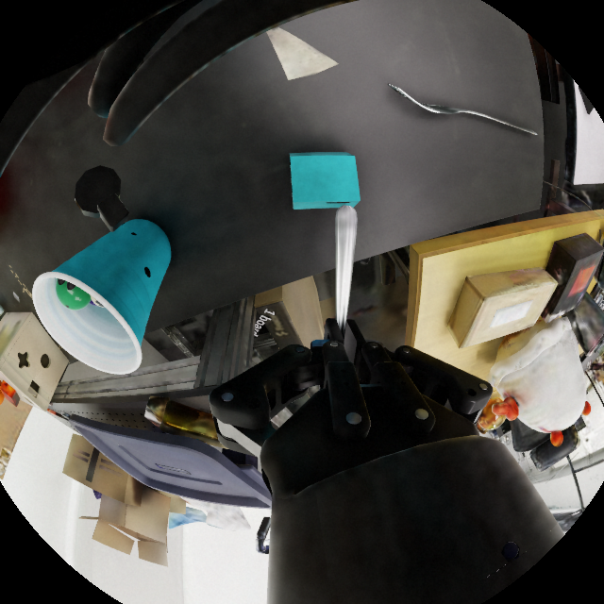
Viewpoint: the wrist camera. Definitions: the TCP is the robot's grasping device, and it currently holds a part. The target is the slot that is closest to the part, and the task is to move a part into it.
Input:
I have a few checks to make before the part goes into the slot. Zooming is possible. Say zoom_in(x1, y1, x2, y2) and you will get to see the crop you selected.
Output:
zoom_in(290, 180, 390, 280)
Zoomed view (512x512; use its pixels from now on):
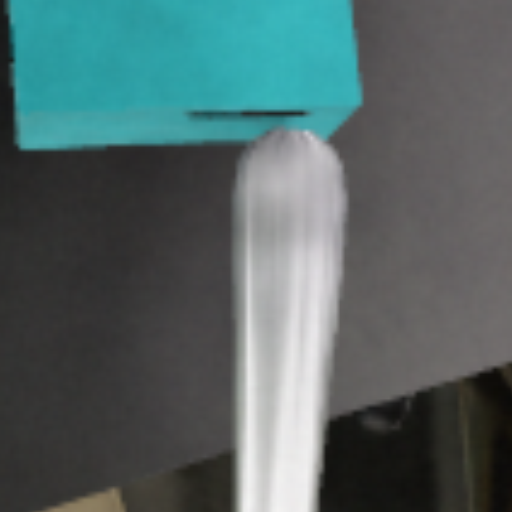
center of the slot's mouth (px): [245, 114]
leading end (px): [291, 129]
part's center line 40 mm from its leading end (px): [283, 426]
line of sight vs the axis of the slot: 75°
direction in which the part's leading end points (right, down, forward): [0.03, -0.99, -0.17]
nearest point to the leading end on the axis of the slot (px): [247, 132]
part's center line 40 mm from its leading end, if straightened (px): [314, 426]
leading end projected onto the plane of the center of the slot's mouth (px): [290, 112]
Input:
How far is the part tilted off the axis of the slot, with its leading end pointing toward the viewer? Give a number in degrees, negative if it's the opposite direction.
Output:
+1
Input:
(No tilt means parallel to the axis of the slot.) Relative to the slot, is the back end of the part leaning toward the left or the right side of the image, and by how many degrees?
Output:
Toward the left side, 6 degrees
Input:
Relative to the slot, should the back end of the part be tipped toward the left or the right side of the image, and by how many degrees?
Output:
Toward the right side, 6 degrees
